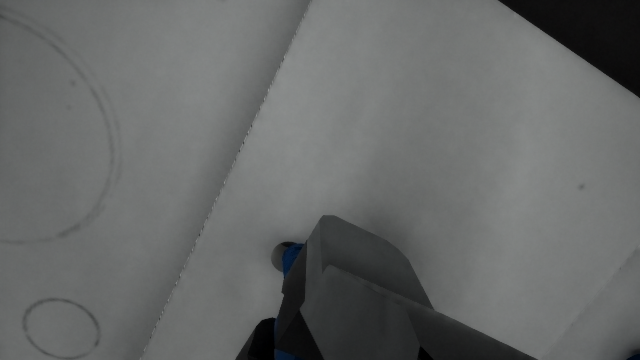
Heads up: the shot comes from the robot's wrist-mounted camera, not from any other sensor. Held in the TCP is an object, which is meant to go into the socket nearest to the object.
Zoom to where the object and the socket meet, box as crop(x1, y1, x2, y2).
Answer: crop(230, 220, 330, 320)
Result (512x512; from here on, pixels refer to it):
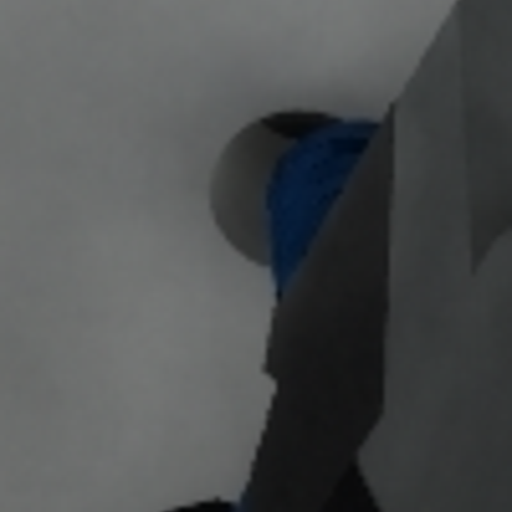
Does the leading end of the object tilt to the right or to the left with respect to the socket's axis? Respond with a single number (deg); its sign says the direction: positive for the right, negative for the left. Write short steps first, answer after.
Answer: Leading end at (350, 186)
10 mm back along its center line: (371, 327)
If it were straight, that would be at (343, 303)
The difference has a component of 30.7 px to the right
At about 23.29 px/mm, that's 30.7 / 23.29 = 1.3 mm
Its rear end leans asin(1.3 / 10) = 7° that way, so its leading end points to the left
Answer: -7
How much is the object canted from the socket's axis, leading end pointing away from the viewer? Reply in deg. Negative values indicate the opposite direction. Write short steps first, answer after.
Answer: Leading end at (350, 186)
10 mm back along its center line: (371, 327)
If it were straight, that would be at (343, 303)
The difference has a component of 24.1 px away from the viewer
At about 20.52 px/mm, that's 24.1 / 20.52 = 1.2 mm
Its rear end leans asin(1.2 / 10) = 7° that way, so its leading end points toward the viewer
Answer: -7
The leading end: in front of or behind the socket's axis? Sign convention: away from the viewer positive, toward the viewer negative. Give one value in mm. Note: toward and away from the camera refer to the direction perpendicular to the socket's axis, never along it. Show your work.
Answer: Leading end at (350, 186), socket at (300, 194)
Gap along the axis ≈ 2.4 mm
Pushed straight in, it lands at (351, 162)
Its miss has a component of 35.6 px toward the viewer
Scale that way ≈ 17.84 px/mm
Offset = 35.6 / 17.84 = 2.0 mm
Answer: -2.0
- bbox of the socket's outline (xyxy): [211, 113, 387, 273]
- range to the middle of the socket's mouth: 8.2 cm
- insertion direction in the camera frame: [-0.04, -0.26, 0.97]
